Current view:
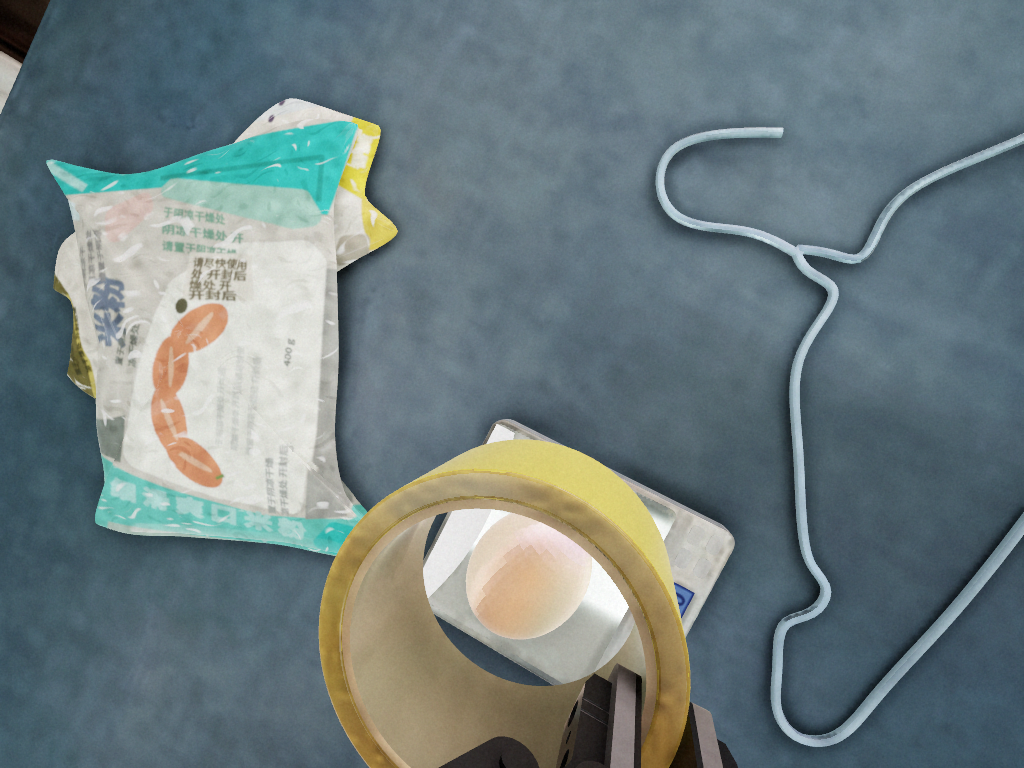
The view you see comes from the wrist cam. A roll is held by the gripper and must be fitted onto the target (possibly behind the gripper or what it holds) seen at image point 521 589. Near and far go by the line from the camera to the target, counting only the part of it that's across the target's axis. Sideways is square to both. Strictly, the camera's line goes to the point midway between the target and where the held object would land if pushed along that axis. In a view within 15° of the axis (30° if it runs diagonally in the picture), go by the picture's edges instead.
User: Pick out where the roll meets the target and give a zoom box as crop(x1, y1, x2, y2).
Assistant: crop(290, 328, 730, 768)
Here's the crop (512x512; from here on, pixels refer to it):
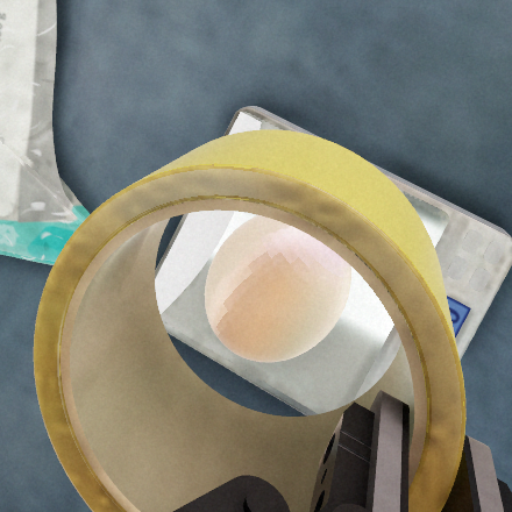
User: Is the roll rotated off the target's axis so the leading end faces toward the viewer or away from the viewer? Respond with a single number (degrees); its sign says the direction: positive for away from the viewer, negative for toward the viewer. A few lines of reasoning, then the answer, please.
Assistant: If it were straight, the roll would be seen about 21° from end-on
It's seen about 26° from end-on
Its back end leans 26 - 21 = 5° away from the viewer, so its leading end points toward the viewer
Final answer: -5
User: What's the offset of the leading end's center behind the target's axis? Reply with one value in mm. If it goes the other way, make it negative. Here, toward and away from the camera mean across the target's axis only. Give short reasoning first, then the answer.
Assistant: Leading end at [275, 290], target at [269, 304]
Gap along the axis ≈ 10.5 mm
Pushed straight on, it lands at [280, 279]
Its miss has a component of 27.5 px toward the viewer
Scale that way ≈ 2.97 px/mm
Offset = 27.5 / 2.97 = 9.3 mm
Final answer: -9.3
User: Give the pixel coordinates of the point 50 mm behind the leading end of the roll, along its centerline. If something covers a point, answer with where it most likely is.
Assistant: [232, 381]
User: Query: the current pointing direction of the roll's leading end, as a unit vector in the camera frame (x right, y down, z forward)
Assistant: [0.22, -0.05, 0.97]
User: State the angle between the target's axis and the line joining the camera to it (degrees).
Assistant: 22 degrees
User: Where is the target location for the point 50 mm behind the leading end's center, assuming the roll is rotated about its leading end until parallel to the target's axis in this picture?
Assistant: [242, 363]
